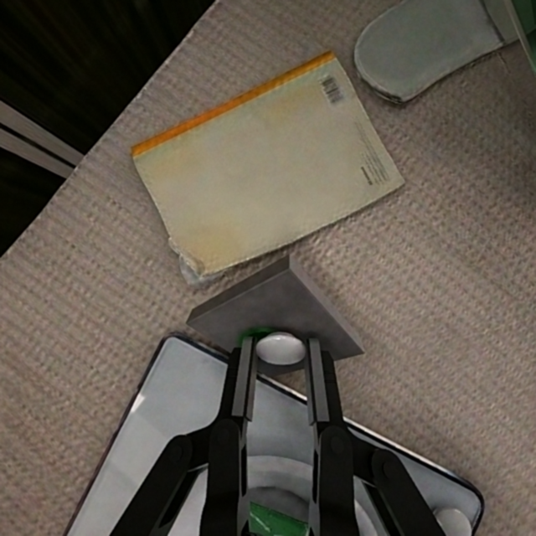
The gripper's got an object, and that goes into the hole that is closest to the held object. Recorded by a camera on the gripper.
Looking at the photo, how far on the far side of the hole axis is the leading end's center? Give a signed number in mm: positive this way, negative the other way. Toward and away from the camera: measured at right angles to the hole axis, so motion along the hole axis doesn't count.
-11.5
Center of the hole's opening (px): (266, 345)
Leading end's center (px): (280, 341)
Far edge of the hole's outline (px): (266, 357)
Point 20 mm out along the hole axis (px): (263, 377)
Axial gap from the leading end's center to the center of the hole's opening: 2.9 mm
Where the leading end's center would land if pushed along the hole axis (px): (281, 337)
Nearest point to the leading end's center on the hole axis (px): (266, 349)
